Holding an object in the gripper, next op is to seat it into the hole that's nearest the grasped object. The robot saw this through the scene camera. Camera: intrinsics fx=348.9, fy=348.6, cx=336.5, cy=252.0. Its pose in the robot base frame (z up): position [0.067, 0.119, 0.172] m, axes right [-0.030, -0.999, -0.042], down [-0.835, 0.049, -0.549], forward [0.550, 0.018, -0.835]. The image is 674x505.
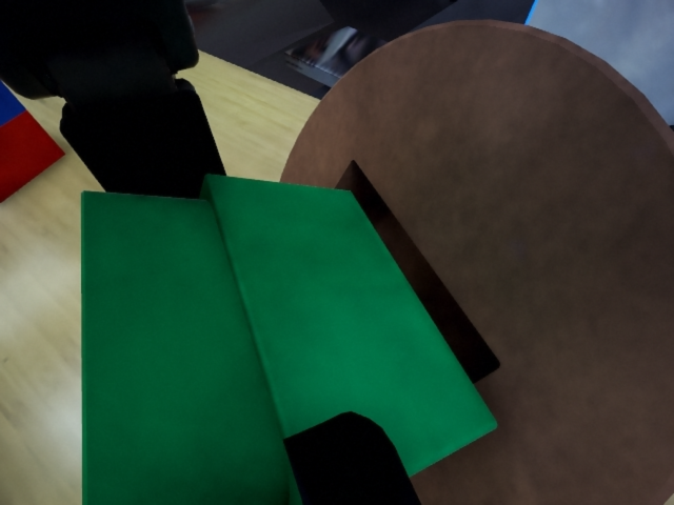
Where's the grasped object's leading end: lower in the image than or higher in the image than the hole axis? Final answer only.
lower
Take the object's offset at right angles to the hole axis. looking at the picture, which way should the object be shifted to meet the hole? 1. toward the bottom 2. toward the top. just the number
2
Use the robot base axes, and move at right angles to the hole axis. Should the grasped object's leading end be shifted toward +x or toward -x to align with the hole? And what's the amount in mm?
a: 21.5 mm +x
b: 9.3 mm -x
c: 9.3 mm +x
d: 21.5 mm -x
c
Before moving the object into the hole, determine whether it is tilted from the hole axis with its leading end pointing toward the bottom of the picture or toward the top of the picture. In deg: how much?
0°
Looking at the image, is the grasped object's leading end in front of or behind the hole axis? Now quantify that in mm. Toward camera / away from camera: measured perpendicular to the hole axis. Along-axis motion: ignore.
in front, 3.6 mm
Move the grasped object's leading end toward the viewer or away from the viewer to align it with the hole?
away
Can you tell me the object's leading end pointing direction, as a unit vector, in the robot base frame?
[0.31, -0.80, -0.52]
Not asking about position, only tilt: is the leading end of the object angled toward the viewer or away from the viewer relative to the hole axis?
toward
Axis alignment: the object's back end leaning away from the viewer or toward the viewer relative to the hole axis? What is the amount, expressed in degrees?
away, 3°
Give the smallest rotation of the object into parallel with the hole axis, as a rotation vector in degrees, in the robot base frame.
[3, 0, 1]
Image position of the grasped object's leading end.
(373, 320)
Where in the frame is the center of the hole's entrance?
(375, 284)
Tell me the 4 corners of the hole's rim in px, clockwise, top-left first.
(353, 158), (502, 365), (400, 430), (303, 238)
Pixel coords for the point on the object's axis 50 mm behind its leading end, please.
(145, 357)
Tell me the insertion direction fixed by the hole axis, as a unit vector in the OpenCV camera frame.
[0.78, 0.00, 0.63]
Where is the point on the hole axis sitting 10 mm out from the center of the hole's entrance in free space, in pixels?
(346, 286)
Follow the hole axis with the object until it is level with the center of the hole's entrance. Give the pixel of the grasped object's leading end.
(389, 317)
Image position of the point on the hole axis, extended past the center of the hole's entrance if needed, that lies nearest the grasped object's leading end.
(359, 285)
